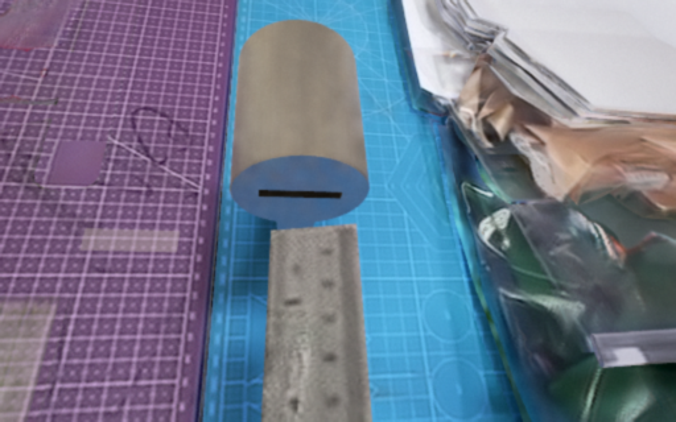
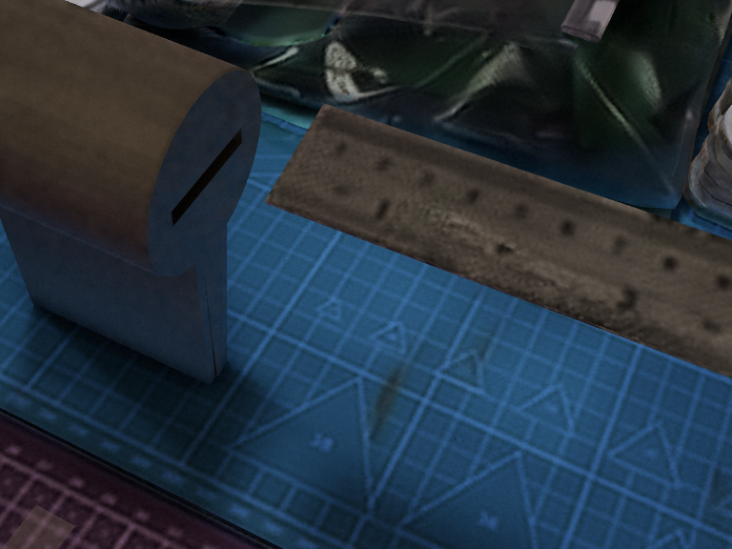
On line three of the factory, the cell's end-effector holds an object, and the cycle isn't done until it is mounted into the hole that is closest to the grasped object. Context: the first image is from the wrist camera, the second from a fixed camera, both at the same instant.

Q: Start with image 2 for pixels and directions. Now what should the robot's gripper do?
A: Swing the object's rear end 4.9 degrees away from the viewer, pivoting on its leading end. Twist it 14.2 degrees clockwise, as seen from its rear end. Move the object 1.16 cm toward the bottom of the picture and 1.00 cm away from the viewer. Then guide it straight in.
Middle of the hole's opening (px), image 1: [300, 194]
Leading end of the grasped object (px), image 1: [313, 228]
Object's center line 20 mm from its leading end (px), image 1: [314, 290]
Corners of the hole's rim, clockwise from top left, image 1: [258, 189], [342, 192], [340, 198], [258, 196]
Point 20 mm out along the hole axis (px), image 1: [301, 246]
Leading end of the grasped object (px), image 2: [295, 152]
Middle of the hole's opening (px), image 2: [208, 175]
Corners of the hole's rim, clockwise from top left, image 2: [241, 127], [241, 142], [172, 226], [171, 211]
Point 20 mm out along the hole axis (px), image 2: [287, 208]
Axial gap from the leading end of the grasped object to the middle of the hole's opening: 2.02 cm
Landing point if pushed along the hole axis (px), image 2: [211, 118]
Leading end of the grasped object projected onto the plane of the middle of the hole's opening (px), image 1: [311, 171]

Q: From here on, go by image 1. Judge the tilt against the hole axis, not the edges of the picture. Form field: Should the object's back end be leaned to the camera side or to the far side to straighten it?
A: The back end should be leaned 5.1° to the far side.

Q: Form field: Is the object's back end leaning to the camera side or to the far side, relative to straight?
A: The back end leans 5.1° to the camera side.
